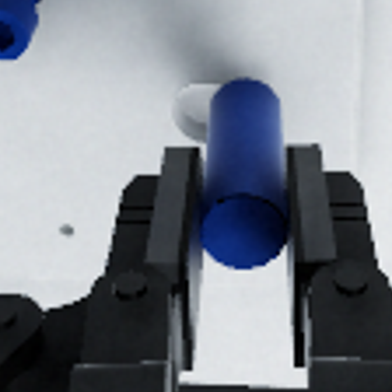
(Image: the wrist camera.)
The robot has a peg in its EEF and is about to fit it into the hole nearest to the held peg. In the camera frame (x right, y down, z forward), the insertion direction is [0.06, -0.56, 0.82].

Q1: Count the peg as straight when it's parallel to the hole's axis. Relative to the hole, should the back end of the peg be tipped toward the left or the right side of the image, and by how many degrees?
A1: Toward the left side, 3 degrees
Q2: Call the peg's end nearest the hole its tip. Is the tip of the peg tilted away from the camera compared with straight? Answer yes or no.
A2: yes
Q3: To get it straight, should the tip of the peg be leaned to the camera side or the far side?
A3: Lean it 11° to the camera side.
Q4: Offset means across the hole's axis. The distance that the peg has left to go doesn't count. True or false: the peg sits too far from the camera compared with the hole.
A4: False
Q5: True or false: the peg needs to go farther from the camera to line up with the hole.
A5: True
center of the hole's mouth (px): (209, 114)
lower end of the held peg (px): (245, 110)
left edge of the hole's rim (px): (171, 108)
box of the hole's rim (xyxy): [171, 83, 246, 144]
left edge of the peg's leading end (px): (209, 105)
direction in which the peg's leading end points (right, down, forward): [-0.02, -0.41, 0.91]
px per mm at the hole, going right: 4.4
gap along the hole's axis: 3 mm
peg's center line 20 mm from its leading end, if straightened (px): (236, 168)
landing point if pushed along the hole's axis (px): (246, 101)
